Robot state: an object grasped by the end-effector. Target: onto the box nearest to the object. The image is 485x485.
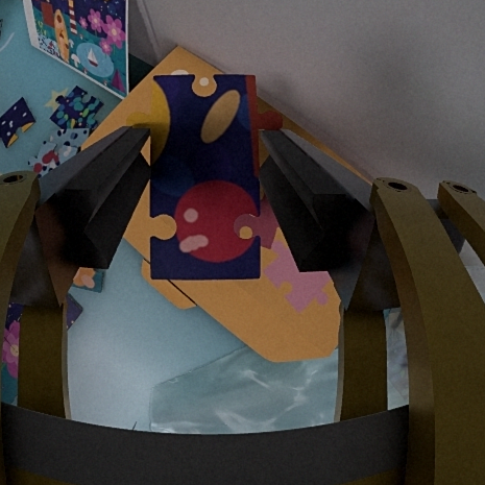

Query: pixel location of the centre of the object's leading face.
[204, 173]

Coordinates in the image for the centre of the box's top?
[250, 185]

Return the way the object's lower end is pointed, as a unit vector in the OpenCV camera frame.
[-0.01, 0.07, 1.00]

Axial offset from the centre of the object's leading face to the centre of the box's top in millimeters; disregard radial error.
Can't tell exactly from nearly end-on: probably 68 to 89 mm. A side view would settle it.

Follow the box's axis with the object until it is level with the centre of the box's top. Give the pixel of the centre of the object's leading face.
[213, 204]

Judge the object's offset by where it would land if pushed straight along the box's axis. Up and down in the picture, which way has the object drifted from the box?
Down

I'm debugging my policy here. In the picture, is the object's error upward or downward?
Downward

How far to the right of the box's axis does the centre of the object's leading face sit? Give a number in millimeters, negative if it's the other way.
-24.3

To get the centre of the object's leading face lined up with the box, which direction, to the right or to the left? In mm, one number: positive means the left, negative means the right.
-24.3

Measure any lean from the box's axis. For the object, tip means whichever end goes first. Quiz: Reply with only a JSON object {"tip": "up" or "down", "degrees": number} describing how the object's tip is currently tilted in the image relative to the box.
{"tip": "up", "degrees": 8}
